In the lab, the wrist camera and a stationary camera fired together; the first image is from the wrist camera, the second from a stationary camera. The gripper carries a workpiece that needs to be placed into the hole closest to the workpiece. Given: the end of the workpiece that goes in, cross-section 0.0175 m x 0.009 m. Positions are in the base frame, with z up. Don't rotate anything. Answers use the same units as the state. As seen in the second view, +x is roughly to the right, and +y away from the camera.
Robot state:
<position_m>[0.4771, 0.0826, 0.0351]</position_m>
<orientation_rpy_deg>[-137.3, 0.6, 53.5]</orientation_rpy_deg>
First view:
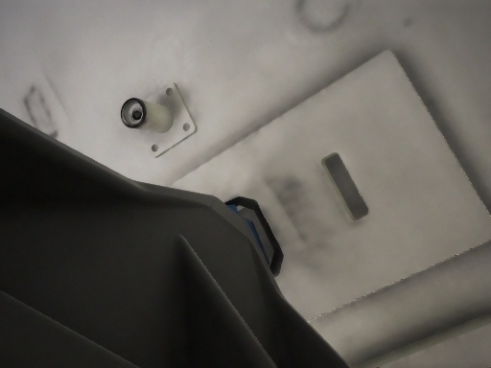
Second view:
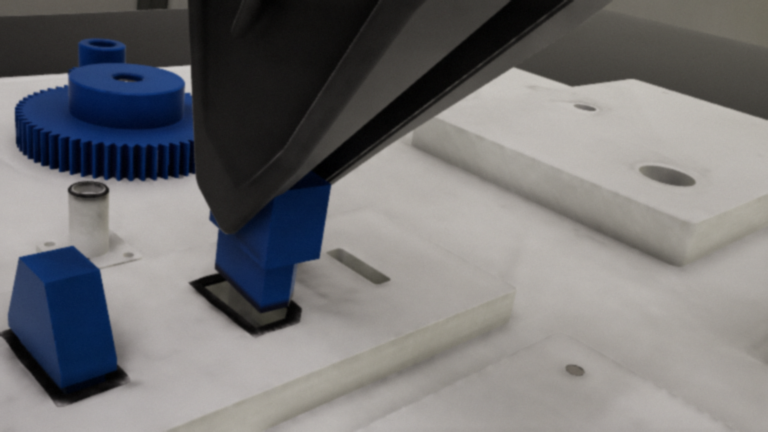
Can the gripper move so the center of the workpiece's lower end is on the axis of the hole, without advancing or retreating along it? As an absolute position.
[0.4756, 0.0843, 0.0351]
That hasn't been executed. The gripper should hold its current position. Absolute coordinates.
[0.4771, 0.0826, 0.0351]
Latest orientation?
[-137.3, 0.6, 53.5]
